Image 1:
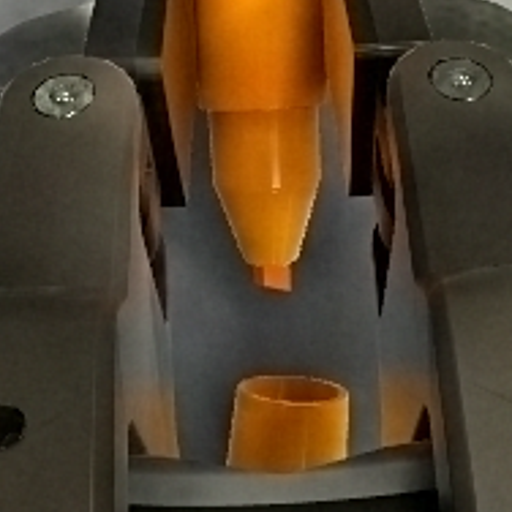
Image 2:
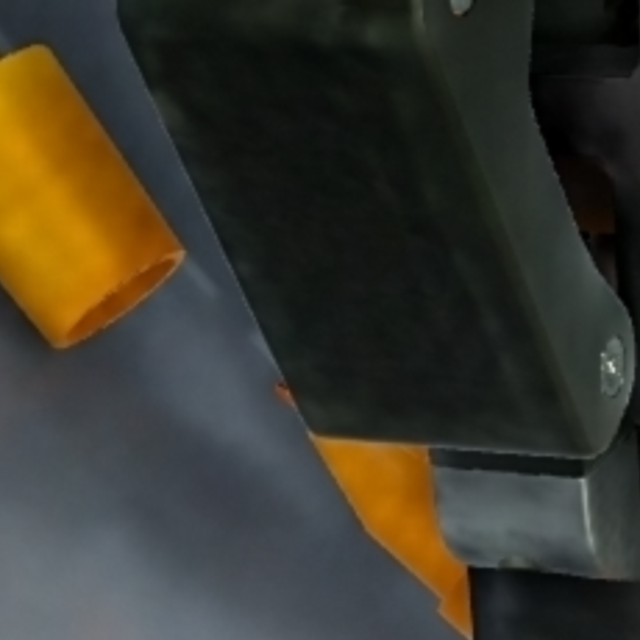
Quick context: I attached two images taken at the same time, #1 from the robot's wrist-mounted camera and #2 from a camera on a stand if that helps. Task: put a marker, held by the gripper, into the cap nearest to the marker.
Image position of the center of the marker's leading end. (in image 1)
(276, 293)
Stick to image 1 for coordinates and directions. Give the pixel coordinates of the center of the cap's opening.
(292, 389)
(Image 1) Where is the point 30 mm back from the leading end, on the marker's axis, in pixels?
(264, 74)
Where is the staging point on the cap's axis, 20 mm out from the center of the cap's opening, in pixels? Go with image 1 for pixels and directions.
(303, 259)
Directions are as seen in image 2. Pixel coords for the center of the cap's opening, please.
(120, 300)
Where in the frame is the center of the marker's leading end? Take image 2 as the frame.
(287, 375)
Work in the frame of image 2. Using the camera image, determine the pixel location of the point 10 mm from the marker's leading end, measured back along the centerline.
(364, 442)
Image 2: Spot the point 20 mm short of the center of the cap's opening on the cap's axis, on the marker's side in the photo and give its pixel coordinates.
(241, 463)
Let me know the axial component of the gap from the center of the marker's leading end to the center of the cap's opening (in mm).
16.0 mm
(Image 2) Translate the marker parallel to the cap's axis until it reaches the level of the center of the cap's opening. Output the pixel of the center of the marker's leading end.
(190, 245)
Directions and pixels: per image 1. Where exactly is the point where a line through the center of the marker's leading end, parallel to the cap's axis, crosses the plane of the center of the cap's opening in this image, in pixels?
(267, 403)
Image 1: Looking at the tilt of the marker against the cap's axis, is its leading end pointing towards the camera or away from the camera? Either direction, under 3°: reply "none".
Away
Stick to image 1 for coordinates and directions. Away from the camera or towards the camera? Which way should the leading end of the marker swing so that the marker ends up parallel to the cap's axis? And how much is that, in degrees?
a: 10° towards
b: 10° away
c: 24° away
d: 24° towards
a
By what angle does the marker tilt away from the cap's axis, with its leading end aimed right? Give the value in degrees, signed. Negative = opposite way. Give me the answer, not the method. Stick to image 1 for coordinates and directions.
7
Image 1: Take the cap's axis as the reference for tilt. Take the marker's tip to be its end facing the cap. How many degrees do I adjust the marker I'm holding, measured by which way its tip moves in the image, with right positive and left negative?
-7°
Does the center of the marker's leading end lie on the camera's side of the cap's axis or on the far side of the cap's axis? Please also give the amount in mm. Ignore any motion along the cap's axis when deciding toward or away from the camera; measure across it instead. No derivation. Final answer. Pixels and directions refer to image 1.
Camera's side, 8.2 mm
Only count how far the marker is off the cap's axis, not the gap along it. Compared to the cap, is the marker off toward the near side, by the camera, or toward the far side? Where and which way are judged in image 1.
Toward the near side, 8.2 mm.
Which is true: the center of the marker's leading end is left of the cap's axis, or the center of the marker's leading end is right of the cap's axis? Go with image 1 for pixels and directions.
Left
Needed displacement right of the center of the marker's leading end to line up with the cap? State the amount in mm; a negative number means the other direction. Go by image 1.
3.3
